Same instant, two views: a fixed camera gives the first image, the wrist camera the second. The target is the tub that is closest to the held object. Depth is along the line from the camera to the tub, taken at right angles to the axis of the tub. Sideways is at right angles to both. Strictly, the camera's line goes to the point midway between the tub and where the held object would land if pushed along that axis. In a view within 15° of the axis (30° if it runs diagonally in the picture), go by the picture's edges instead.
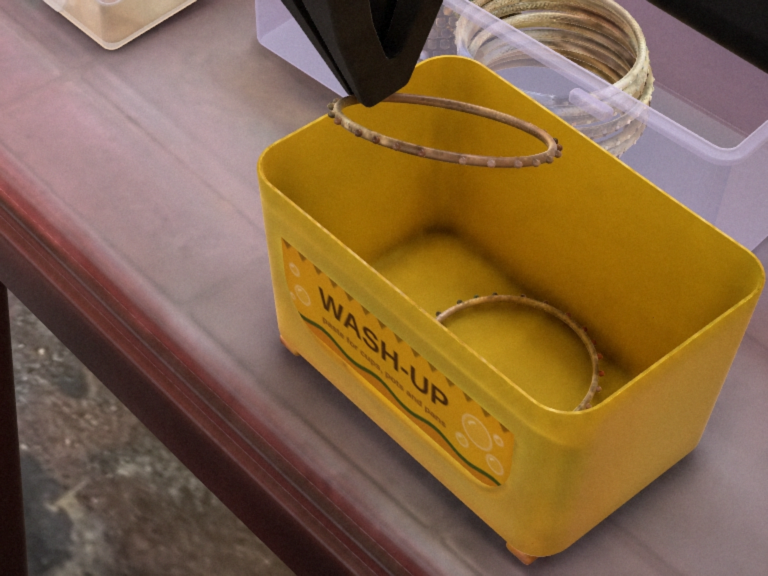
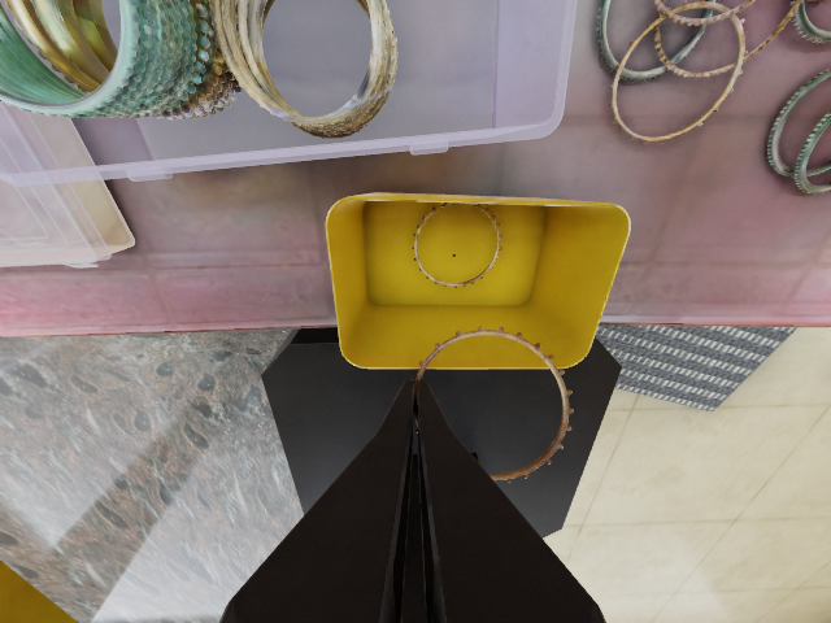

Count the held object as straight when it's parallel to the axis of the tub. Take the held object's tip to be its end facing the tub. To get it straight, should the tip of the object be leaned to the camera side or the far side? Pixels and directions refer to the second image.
Lean it 27° to the camera side.
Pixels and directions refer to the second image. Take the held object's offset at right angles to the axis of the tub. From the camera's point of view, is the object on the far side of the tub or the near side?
The far side
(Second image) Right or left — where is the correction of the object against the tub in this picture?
Right
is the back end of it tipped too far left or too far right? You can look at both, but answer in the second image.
left
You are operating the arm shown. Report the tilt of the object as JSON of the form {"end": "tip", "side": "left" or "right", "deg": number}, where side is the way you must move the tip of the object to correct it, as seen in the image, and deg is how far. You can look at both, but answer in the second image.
{"end": "tip", "side": "left", "deg": 2}
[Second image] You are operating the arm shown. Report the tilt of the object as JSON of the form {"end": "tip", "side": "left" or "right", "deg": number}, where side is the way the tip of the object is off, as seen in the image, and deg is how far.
{"end": "tip", "side": "right", "deg": 2}
